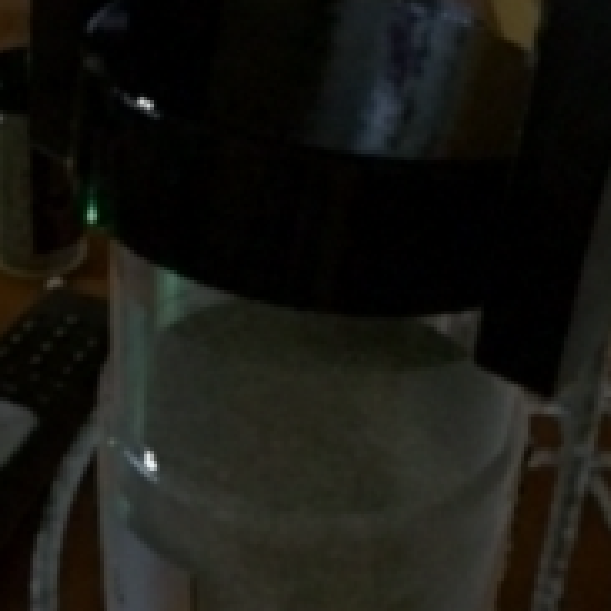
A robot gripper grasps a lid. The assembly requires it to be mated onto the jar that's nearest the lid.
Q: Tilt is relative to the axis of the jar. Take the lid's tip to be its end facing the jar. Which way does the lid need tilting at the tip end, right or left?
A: Right

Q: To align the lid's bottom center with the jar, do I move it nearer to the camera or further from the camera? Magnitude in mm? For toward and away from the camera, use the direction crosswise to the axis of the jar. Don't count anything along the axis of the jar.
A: 1.9 mm nearer

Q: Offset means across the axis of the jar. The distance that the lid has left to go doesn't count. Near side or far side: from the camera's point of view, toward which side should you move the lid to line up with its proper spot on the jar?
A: Near side

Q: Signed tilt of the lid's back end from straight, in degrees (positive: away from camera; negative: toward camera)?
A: +3°

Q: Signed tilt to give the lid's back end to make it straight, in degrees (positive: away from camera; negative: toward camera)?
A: -3°

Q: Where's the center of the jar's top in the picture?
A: (315, 378)

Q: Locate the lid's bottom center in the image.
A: (319, 189)

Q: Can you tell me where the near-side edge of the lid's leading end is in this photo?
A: (307, 314)

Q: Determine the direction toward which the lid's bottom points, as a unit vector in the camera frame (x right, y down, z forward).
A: [-0.24, 0.86, 0.45]

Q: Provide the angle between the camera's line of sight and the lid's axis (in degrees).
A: 66

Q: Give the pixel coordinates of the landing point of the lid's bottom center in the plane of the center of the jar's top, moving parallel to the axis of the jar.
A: (304, 366)

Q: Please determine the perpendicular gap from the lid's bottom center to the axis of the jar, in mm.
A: 2.2
